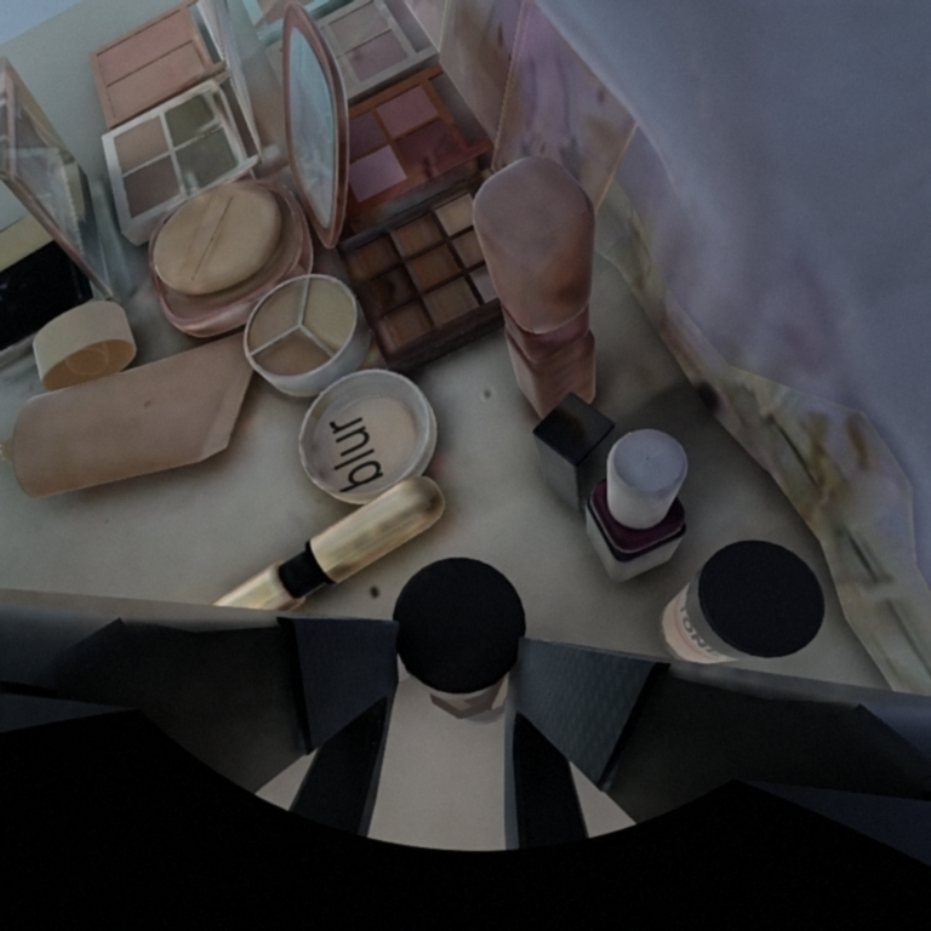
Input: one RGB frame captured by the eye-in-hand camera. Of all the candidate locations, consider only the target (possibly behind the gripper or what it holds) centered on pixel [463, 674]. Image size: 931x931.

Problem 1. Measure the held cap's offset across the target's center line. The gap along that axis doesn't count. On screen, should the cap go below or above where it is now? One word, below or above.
below
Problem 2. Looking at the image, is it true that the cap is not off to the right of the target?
No
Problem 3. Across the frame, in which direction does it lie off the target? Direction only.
right
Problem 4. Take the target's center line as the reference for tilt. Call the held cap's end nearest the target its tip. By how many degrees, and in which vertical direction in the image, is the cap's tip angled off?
5.0° down
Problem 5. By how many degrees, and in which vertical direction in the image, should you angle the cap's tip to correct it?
5.0° up
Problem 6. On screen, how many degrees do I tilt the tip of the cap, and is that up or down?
5.0°, up
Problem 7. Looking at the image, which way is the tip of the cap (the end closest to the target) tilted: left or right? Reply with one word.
left
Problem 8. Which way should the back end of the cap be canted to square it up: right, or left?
It should be canted left.
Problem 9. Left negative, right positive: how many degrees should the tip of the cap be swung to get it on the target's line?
14.6°
